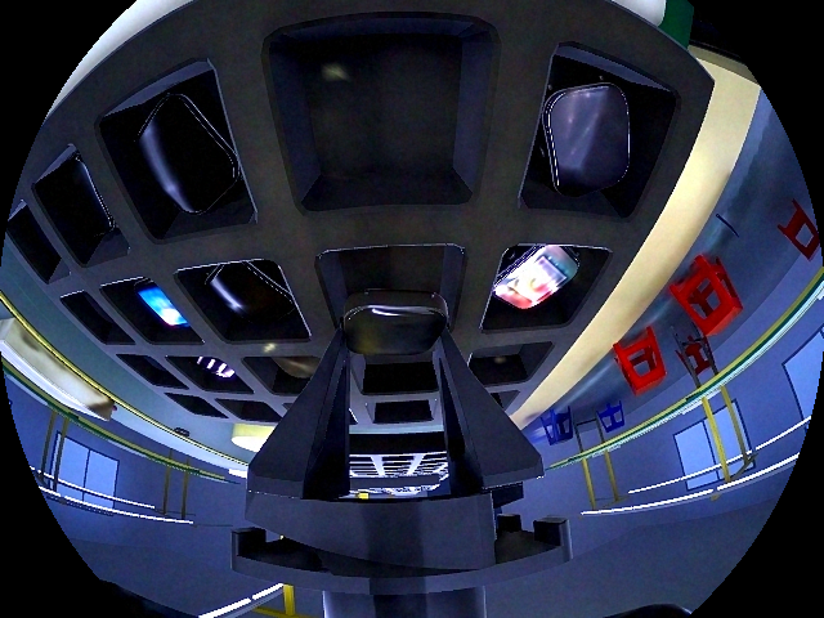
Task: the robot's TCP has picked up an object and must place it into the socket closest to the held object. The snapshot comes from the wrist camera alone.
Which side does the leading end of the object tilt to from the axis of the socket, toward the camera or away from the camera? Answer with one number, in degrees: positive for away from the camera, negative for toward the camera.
-10
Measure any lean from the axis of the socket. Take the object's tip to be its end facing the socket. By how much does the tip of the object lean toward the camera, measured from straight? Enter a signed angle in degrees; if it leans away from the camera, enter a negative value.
10°
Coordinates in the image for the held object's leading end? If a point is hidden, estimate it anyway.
(391, 313)
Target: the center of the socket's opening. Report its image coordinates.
(393, 301)
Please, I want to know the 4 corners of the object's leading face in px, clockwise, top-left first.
(350, 284), (445, 288), (421, 333), (351, 332)
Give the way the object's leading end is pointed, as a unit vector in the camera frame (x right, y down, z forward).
[-0.06, -0.88, 0.47]
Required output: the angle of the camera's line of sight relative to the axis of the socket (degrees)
50°
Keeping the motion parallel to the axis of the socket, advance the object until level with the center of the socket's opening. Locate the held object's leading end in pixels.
(391, 301)
